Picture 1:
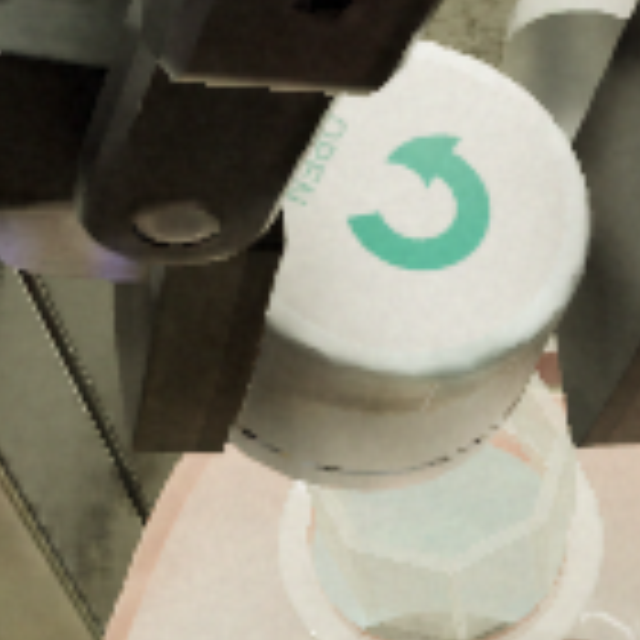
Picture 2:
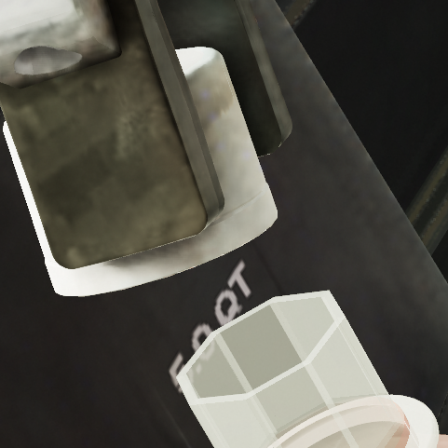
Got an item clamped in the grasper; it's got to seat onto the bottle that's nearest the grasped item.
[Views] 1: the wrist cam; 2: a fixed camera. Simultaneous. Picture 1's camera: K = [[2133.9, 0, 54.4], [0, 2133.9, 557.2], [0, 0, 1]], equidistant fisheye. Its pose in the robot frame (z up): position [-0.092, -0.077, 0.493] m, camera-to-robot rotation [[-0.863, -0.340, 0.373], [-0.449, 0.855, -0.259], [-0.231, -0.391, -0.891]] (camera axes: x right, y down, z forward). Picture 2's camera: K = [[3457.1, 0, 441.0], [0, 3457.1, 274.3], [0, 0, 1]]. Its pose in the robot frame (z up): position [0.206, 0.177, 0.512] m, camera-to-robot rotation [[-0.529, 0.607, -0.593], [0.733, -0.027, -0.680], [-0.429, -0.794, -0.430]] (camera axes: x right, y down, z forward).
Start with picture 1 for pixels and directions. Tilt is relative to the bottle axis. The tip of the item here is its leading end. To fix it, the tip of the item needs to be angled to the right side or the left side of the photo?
It needs to be angled to the right side.
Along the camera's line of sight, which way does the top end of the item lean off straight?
Toward the camera
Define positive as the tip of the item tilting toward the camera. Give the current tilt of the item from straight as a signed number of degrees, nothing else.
-7
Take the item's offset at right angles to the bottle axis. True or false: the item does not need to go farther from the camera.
True
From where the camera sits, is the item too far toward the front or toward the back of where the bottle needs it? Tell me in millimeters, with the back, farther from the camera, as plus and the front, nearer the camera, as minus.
+2.8 mm
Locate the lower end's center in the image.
[350, 324]
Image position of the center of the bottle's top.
[437, 447]
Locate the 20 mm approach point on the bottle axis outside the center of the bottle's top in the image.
[420, 342]
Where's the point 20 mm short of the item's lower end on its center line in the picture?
[390, 213]
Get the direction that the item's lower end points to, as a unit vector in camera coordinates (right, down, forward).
[-0.02, 0.32, 0.95]
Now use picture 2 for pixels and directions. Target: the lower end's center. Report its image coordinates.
[166, 252]
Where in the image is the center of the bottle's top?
[260, 346]
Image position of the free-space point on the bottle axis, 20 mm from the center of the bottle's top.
[190, 225]
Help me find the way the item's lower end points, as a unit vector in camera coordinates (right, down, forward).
[0.30, 0.93, 0.23]
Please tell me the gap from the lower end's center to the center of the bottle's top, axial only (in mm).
20.2 mm
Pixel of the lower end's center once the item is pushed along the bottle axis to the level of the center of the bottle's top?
[237, 375]
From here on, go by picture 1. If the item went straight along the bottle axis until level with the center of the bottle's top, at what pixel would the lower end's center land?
[374, 431]
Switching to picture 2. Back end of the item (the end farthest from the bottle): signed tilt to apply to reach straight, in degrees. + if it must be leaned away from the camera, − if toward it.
-11°
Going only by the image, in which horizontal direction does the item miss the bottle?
Leftward
